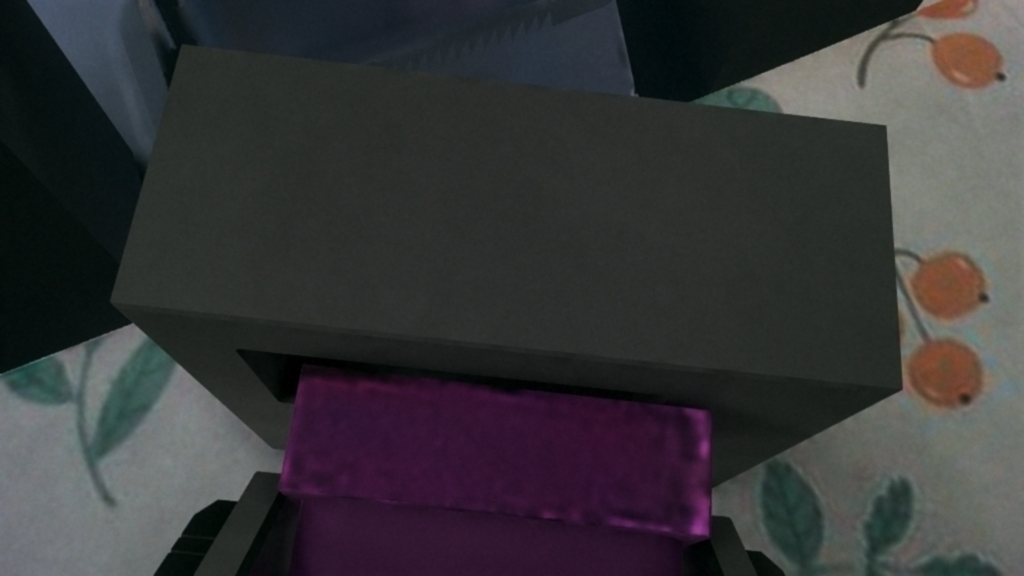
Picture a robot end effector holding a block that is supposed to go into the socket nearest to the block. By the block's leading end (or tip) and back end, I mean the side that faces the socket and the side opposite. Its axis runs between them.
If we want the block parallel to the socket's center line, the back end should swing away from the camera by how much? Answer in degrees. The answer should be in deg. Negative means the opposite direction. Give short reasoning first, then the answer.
Leading end at (503, 411)
20 mm back along its center line: (490, 532)
If it were straight, that would be at (490, 532)
The difference has a component of 0.2 px nearer to the camera
At about 0.61 px/mm, that's 0.2 / 0.61 = 0.3 mm
Its back end leans asin(0.3 / 20) = 1° that way, so its leading end points further from the camera
So: 1
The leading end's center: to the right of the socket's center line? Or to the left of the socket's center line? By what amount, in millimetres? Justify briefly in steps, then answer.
Leading end at (503, 411), socket at (453, 399)
Gap along the axis ≈ 1.7 mm
Pushed straight in, it lands at (504, 402)
Its miss has a component of 50.1 px to the right
Scale that way ≈ 5.82 px/mm
Offset = 50.1 / 5.82 = 8.6 mm
So: Right, 8.6 mm
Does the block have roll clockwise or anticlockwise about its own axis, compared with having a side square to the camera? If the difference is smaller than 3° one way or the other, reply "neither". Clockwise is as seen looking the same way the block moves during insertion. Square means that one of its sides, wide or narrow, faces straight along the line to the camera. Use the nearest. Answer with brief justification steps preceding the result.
Across its leading end, its midline runs from (315, 390) to (688, 432)
Square to the camera, that would run from (316, 392) to (689, 431)
So it's rolled about 2° clockwise
So: neither
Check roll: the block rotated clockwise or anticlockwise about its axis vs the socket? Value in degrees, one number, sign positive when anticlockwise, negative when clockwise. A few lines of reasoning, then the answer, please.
Across its leading end, its midline runs from (315, 390) to (688, 432)
Matched to the socket, that would run from (316, 391) to (688, 432)
So it's rolled about 1° clockwise
So: -1
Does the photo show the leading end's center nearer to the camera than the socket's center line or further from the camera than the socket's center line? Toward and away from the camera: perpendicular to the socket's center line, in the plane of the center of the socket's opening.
Nearer
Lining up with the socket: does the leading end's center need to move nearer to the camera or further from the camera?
Further
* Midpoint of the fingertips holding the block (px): (488, 548)
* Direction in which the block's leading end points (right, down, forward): [0.10, -0.92, 0.37]
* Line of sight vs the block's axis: 76°
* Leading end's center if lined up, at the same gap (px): (452, 408)
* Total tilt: 1°
